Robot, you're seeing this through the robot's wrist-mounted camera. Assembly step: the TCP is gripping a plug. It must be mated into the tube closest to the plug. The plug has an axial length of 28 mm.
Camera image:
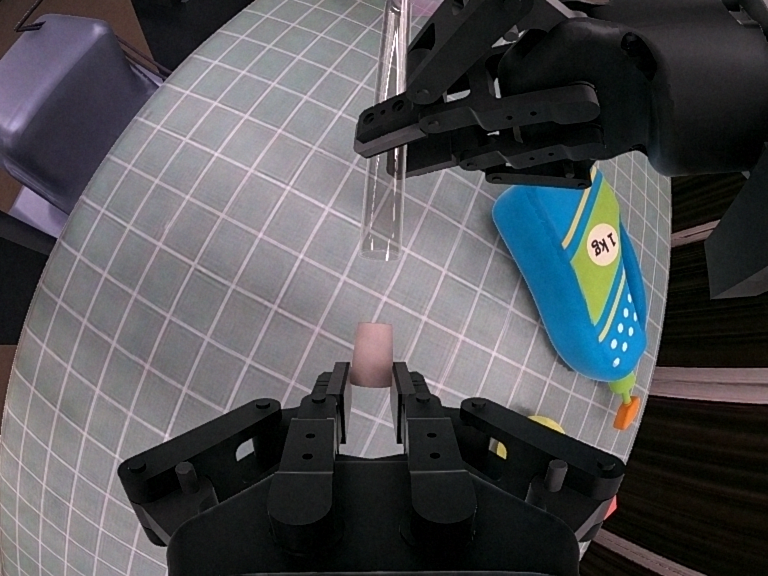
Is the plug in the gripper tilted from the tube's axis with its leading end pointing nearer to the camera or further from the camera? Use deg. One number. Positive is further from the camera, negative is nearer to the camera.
-2
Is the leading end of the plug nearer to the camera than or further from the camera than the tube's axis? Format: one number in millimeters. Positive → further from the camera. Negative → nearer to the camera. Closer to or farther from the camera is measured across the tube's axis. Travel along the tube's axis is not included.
4.2
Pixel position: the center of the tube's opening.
(379, 256)
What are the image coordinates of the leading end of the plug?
(375, 323)
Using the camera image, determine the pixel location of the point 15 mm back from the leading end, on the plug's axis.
(373, 356)
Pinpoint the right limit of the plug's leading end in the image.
(392, 324)
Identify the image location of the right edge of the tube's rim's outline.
(398, 258)
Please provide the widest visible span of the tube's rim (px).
38
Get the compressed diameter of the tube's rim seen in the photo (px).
9
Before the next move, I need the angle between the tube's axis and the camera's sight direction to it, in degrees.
76
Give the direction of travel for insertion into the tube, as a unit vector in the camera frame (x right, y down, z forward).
[0.06, -0.99, 0.16]
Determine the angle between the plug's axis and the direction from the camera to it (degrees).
89
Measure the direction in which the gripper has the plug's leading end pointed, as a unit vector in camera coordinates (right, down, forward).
[0.06, -0.99, 0.12]
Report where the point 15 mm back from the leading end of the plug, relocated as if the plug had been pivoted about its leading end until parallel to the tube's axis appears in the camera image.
(373, 356)
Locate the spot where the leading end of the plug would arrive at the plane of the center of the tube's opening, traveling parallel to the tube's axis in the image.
(379, 259)
